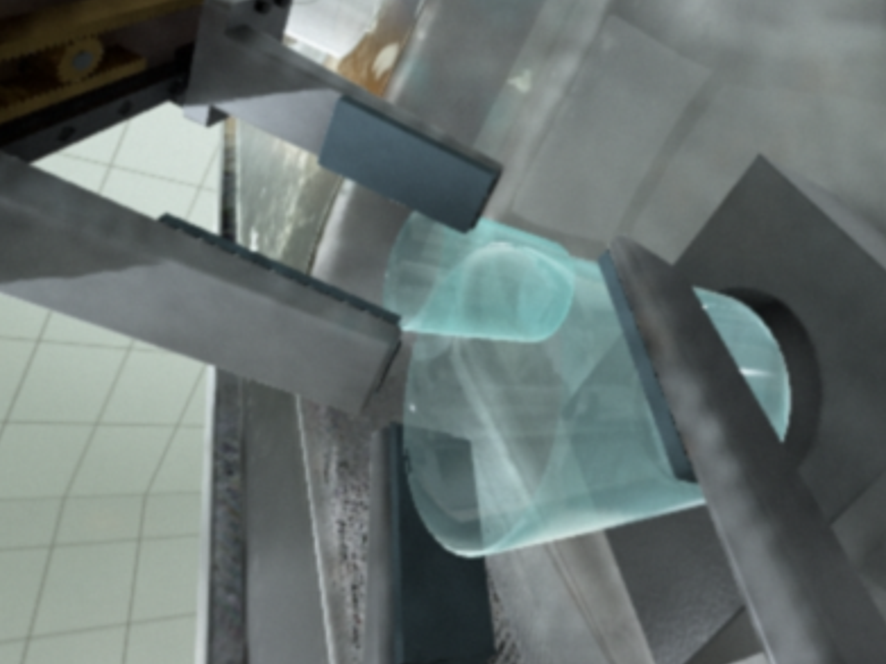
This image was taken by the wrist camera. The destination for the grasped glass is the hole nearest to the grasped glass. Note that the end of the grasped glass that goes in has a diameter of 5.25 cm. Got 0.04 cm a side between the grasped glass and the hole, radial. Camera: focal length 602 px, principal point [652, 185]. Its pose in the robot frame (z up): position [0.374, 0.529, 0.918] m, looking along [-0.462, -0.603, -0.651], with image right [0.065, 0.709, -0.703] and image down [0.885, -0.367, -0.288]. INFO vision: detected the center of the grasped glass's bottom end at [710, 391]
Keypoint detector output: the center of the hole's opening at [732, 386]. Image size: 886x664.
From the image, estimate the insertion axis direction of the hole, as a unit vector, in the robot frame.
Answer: [0.00, 0.00, -1.00]
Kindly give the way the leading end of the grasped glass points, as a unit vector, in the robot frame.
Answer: [-0.05, -0.01, -1.00]
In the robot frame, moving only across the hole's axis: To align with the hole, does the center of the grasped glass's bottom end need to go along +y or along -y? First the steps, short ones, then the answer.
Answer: Move down in the image ≈ -1.9 mm, along [0.97, -0.24, 0.00]
Move farther from the camera ≈ -4.0 mm, along [-0.24, -0.97, 0.00]
y: -1.9 × -0.24 + -4.0 × -0.97 = 4.3 mm
Final answer: +y
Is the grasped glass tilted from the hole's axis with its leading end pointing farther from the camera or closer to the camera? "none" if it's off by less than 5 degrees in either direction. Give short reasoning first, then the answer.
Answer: Leading end at [710, 391]
50 mm back along its center line: [562, 388]
If it were straight, that would be at [560, 375]
The difference has a component of 3.7 px closer to the camera
At about 2.86 px/mm, that's 3.7 / 2.86 = 1.3 mm
Its rear end leans asin(1.3 / 50) = 1° that way, so its leading end points farther from the camera
Final answer: none
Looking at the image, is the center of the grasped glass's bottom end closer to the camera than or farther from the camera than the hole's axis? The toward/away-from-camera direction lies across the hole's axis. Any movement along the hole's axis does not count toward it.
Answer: Farther
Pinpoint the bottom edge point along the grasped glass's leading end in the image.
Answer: [706, 493]
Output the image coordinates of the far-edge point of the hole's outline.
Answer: [660, 378]
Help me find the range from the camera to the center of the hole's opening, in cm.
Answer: 17.1 cm
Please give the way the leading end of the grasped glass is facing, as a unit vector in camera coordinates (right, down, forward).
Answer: [0.69, 0.25, 0.68]
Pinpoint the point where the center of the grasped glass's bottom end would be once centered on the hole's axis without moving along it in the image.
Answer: [723, 385]
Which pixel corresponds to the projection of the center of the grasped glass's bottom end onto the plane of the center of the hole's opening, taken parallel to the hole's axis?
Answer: [720, 392]
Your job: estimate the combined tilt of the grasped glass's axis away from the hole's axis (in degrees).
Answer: 3
